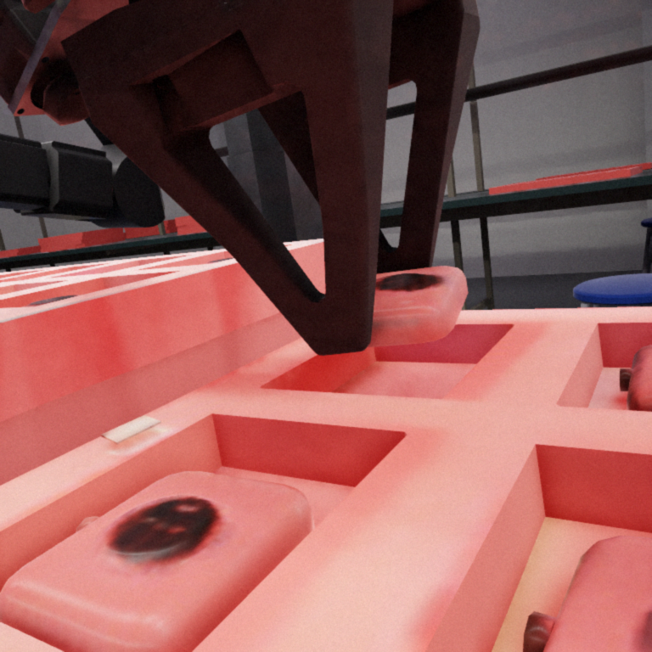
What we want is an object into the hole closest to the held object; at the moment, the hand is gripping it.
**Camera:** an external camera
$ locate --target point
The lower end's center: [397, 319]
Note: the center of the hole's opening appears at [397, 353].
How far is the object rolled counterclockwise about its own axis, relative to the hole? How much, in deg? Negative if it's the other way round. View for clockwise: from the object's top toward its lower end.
10

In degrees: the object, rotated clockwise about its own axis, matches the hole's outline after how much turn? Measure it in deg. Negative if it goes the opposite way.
10

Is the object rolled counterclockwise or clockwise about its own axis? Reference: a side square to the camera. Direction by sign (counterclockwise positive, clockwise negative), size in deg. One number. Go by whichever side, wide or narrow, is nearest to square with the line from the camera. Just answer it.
-16

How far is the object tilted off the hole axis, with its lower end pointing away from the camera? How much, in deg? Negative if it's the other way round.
5

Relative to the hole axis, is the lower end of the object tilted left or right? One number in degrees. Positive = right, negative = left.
3

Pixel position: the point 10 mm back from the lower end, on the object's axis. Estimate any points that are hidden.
[391, 284]

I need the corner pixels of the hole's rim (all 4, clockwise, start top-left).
[256, 388], [369, 325], [516, 324], [442, 399]

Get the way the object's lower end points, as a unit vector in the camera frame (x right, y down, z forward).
[0.21, 0.94, 0.29]

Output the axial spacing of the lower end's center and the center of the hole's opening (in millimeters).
9

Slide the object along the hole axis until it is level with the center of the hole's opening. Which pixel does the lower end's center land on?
[401, 350]

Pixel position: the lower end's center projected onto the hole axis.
[393, 322]
